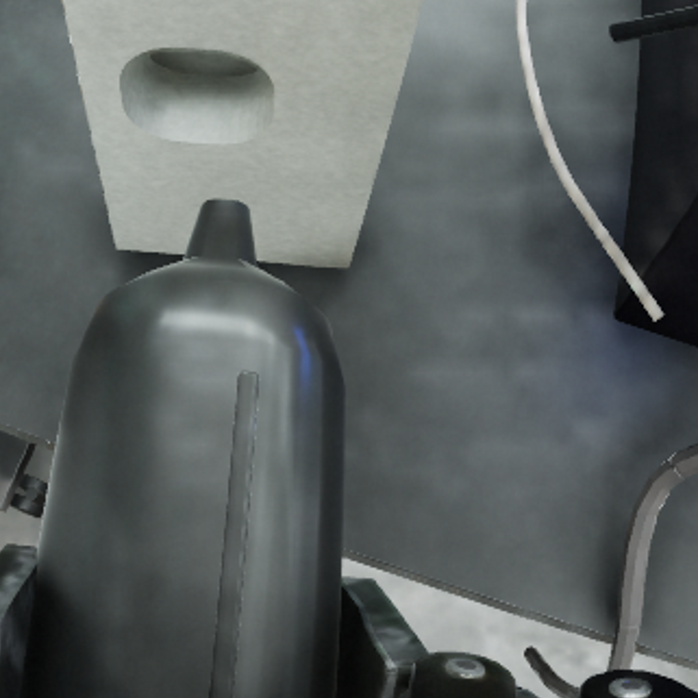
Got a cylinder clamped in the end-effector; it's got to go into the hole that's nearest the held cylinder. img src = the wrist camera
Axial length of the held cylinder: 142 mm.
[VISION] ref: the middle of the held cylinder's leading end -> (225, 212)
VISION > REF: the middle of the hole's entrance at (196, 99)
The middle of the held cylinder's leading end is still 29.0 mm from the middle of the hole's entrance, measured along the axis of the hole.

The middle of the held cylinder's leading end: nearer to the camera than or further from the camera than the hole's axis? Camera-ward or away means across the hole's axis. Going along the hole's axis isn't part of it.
Nearer
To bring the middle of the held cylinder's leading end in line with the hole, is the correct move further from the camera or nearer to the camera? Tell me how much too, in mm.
Further, 2.6 mm
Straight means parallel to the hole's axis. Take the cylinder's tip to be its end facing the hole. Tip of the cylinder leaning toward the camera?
No
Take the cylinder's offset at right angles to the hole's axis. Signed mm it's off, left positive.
-8.4 mm
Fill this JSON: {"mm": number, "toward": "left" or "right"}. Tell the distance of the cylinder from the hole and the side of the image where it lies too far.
{"mm": 8.4, "toward": "right"}
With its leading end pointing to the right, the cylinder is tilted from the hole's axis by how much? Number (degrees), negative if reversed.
-1
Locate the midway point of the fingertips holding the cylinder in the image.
(183, 618)
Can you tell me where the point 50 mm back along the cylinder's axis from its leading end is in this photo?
(200, 467)
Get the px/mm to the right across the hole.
4.8
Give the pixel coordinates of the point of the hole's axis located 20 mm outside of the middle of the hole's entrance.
(185, 176)
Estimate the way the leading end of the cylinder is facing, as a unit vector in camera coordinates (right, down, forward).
[0.09, -0.91, 0.39]
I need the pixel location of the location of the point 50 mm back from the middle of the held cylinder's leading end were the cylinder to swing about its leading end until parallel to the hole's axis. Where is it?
(195, 471)
